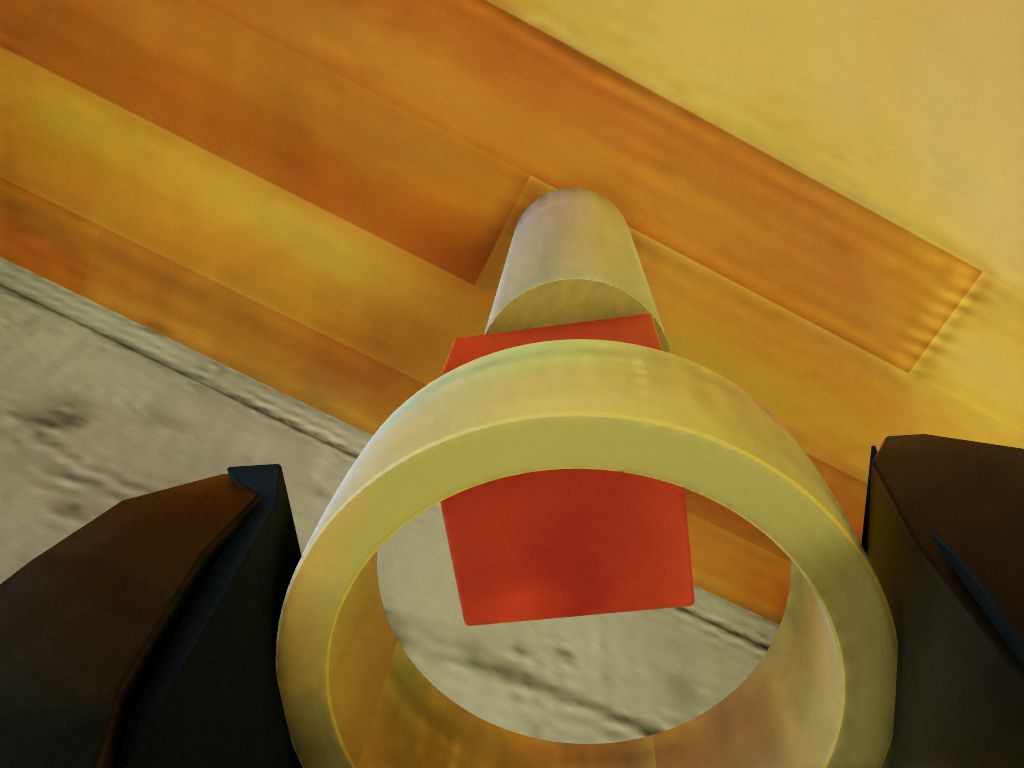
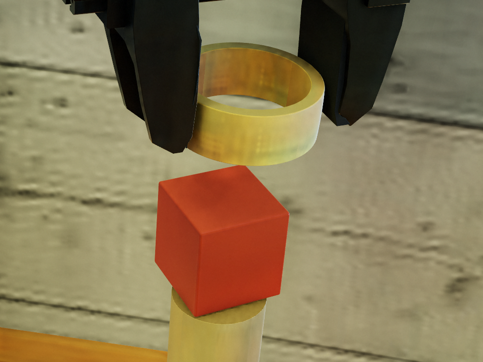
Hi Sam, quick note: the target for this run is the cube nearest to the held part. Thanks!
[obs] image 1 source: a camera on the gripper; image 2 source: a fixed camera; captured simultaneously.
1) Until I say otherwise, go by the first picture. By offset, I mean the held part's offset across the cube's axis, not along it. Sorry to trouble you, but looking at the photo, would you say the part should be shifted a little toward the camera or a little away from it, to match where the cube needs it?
away
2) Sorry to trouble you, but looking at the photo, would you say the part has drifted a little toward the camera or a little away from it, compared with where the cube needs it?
toward
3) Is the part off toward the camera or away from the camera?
toward the camera
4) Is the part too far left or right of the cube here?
right
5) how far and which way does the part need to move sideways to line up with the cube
2 mm left
